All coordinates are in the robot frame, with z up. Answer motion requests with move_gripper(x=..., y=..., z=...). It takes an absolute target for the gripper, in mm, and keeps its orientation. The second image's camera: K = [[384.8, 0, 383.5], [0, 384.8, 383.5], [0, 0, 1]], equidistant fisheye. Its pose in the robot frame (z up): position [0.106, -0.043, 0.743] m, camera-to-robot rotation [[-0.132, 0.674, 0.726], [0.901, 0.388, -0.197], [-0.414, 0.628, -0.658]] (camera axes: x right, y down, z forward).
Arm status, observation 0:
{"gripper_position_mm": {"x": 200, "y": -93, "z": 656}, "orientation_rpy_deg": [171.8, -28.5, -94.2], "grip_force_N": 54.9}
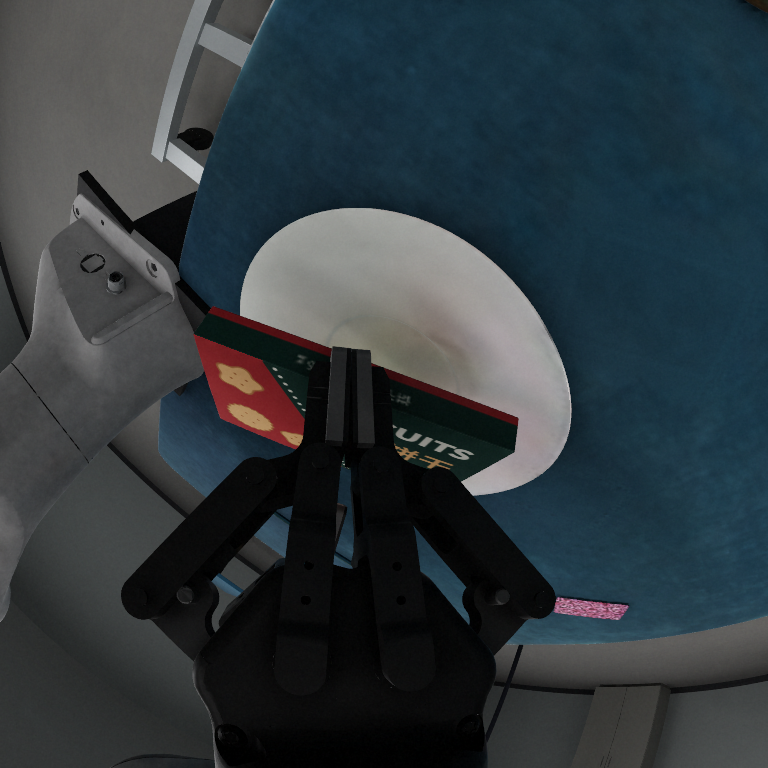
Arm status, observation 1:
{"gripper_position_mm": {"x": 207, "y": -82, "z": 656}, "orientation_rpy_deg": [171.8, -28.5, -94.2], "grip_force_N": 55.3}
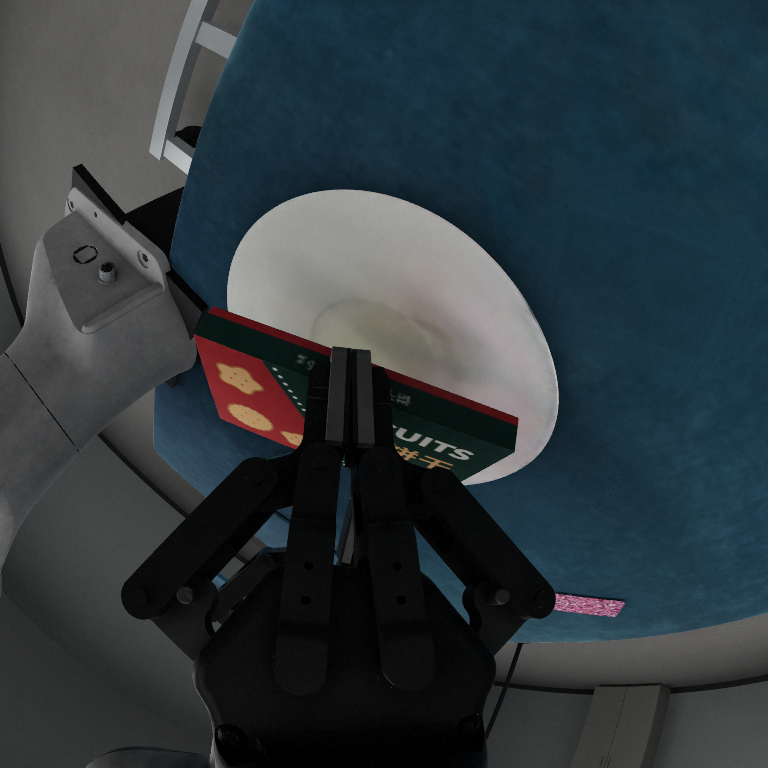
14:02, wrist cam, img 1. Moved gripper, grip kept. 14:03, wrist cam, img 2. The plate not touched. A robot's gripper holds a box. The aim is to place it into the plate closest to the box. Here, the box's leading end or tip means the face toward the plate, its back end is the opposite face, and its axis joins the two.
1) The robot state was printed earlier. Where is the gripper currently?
{"x": 207, "y": -82, "z": 656}
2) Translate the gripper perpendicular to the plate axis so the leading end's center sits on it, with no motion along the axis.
move_gripper(x=218, y=-85, z=656)
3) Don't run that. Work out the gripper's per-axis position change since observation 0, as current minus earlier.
{"x": 7, "y": 11, "z": 0}
